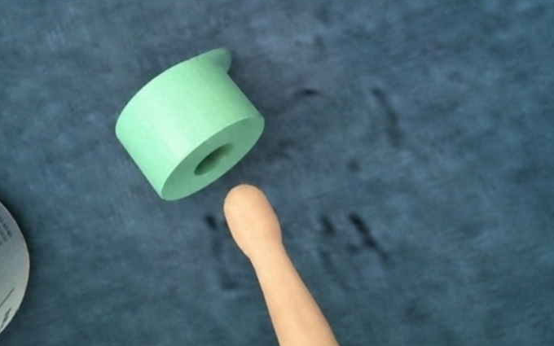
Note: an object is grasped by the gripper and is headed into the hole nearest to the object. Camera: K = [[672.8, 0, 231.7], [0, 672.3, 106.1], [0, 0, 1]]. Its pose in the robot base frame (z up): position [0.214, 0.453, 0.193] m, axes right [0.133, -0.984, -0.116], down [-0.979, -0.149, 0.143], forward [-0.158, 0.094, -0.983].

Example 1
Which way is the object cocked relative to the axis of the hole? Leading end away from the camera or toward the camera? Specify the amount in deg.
toward, 9°

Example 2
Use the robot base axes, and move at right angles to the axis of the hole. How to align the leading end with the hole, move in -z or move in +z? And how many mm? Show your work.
Move right ≈ -0.3 mm, along [0.69, -0.68, -0.25]
Move away from the camera ≈ 2.7 mm, along [-0.43, -0.11, -0.90]
z: -0.3 × -0.25 + 2.7 × -0.9 = -2.4 mm
Answer: -z, 2.4 mm

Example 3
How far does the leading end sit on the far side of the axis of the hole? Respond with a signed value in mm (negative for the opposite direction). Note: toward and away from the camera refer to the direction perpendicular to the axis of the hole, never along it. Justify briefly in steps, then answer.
Leading end at [236, 186], hole at [214, 159]
Gap along the axis ≈ 11.2 mm
Pushed straight in, it lands at [213, 156]
Its miss has a component of 2.8 px toward the camera
Scale that way ≈ 1.04 px/mm
Offset = 2.8 / 1.04 = 2.7 mm
Answer: -2.7

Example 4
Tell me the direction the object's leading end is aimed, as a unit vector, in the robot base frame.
[0.78, 0.56, -0.27]

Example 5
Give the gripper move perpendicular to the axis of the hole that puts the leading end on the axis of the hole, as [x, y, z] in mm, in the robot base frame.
[-1.4, -0.1, -2.3]

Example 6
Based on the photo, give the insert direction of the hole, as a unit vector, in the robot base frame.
[0.58, 0.72, -0.37]

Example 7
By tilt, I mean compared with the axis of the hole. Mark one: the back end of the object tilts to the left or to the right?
left

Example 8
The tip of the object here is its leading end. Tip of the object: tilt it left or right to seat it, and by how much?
Left by 13°
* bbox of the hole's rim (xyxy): [194, 143, 233, 175]
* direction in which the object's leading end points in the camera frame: [-0.41, -0.89, 0.20]
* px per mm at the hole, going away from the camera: 1.0
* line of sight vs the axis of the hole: 73°
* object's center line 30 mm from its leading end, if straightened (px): [304, 274]
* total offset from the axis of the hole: 2.7 mm
